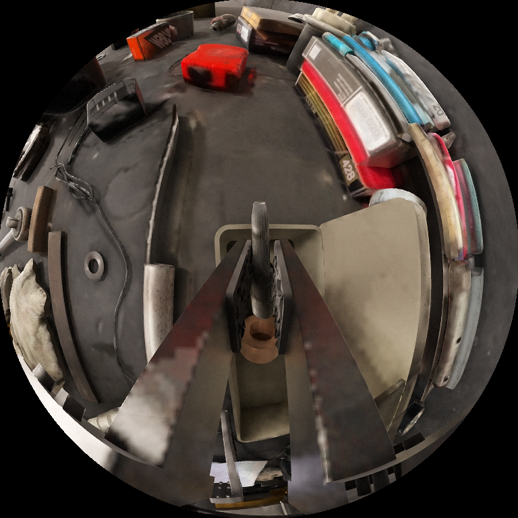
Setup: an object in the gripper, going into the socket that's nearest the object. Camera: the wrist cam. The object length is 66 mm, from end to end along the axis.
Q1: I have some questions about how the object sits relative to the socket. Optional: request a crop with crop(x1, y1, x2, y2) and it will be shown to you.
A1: crop(210, 250, 340, 380)
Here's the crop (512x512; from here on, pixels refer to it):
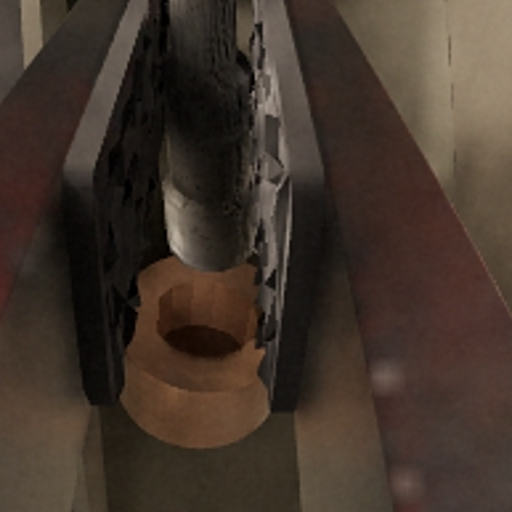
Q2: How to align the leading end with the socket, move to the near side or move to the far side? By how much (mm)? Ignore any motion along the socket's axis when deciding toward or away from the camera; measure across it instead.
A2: 3 mm to the near side
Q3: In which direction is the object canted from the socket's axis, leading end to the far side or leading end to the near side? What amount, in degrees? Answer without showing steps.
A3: 7° to the far side
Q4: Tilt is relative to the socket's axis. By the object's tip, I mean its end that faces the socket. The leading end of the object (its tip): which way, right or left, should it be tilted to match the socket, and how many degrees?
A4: Left, 5°
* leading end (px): [211, 239]
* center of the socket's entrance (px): [205, 317]
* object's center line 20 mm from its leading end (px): [208, 150]
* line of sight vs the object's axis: 37°
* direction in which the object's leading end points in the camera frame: [0.04, 0.80, 0.60]
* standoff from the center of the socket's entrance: 16 mm
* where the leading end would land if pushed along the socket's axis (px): [204, 302]
